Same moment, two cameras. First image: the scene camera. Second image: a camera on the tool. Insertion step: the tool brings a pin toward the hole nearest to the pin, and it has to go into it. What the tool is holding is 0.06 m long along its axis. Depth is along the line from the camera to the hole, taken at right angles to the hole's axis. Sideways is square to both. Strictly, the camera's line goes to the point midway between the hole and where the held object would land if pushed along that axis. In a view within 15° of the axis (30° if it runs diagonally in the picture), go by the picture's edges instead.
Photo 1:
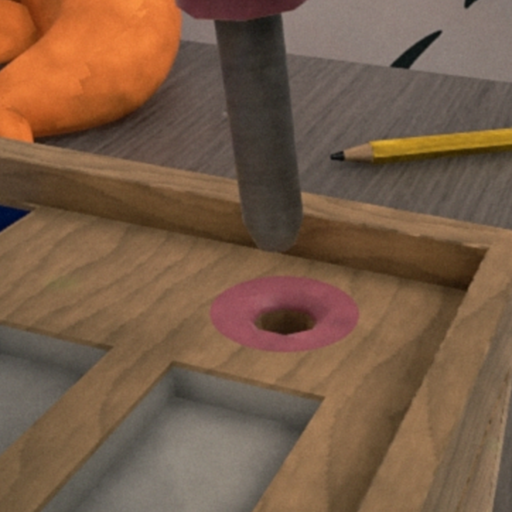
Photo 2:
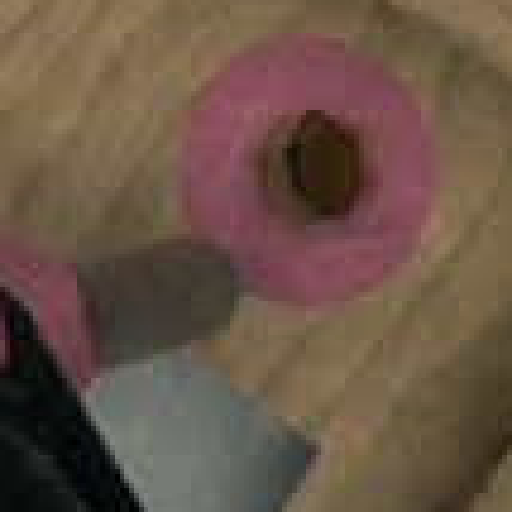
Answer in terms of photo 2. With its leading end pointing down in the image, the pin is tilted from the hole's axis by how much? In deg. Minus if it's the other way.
3
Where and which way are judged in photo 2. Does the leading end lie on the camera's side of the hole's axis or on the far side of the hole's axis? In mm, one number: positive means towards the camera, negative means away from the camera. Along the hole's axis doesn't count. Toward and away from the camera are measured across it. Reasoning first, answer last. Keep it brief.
Photo 2: leading end at [213, 281], hole at [303, 171]
Photo 1: leading end at [276, 244], hole at [284, 311]
Let g be the gap along the axis, d the offset away from photo 2's camera, and s the offset downward in photo 2
s ≈ 5.7 mm
In photo 2 it looks 8.8 mm out along the axis: 0.31 g + 0.95 d - 0.05 s = 8.8
In photo 1 it looks 8.9 mm out along the axis: 0.86 g - 0.26 d - 0.44 s = 8.9
Solving: g = 14.7 mm, d = 4.8 mm
=> -4.8
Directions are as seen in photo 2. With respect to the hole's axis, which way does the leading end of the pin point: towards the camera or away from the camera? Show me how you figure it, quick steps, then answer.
Leading end at [213, 281]
30 mm back along its center line: [2, 340]
If it were straight, that would be at [53, 345]
The difference has a component of 48.5 px away from the camera
At about 14.46 px/mm, that's 48.5 / 14.46 = 3.4 mm
Its tail end leans asin(3.4 / 30) = 7° that way, so its leading end points towards the camera
=> Towards
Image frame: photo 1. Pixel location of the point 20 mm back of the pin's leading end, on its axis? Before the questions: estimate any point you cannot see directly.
[258, 101]
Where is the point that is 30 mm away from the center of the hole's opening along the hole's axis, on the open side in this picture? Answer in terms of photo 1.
[287, 116]
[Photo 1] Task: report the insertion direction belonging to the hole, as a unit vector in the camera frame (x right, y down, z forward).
[-0.05, 0.86, 0.52]
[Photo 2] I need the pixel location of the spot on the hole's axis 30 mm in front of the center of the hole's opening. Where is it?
[172, 210]
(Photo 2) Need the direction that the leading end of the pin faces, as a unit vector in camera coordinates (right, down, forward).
[0.41, 0.06, 0.91]
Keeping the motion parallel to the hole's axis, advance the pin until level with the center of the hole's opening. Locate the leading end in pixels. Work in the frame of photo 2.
[274, 256]
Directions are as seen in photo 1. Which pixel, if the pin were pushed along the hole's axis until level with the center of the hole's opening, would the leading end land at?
[276, 337]
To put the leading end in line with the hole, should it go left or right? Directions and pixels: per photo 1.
Right
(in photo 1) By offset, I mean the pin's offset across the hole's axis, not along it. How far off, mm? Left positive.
1.2 mm
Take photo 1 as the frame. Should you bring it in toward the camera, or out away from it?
Out away from it
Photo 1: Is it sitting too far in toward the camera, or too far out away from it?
Too far in toward the camera
